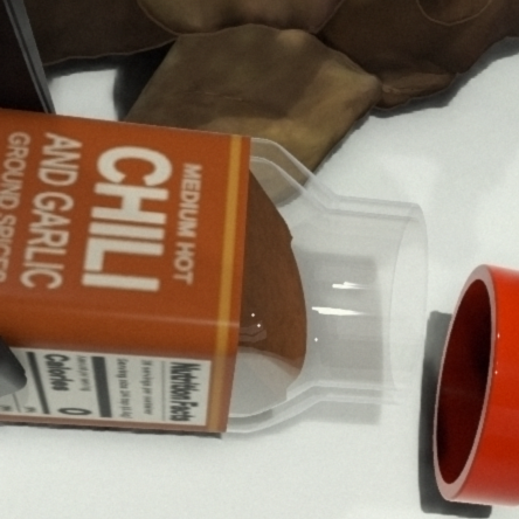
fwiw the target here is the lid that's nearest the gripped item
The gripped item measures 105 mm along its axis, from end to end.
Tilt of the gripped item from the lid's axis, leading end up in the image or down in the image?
up
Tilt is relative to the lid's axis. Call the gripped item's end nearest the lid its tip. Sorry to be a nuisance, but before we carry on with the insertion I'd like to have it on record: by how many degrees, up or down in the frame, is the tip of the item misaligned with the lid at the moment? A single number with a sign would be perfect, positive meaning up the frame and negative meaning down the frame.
+4°
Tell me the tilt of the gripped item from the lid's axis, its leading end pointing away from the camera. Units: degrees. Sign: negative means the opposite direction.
1
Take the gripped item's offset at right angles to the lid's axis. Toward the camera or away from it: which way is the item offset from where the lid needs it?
Away
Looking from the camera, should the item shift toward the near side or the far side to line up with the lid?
Near side
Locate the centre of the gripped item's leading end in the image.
[407, 304]
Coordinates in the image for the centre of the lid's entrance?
[462, 381]
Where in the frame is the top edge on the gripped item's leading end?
[415, 202]
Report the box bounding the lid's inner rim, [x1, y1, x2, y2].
[438, 279, 491, 483]
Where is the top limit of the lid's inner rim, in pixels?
[479, 277]
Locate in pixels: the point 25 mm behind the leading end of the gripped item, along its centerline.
[272, 293]
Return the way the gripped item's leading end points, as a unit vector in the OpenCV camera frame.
[0.97, 0.07, 0.22]
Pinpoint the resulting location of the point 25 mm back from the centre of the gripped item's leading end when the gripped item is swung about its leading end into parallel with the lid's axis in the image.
[273, 282]
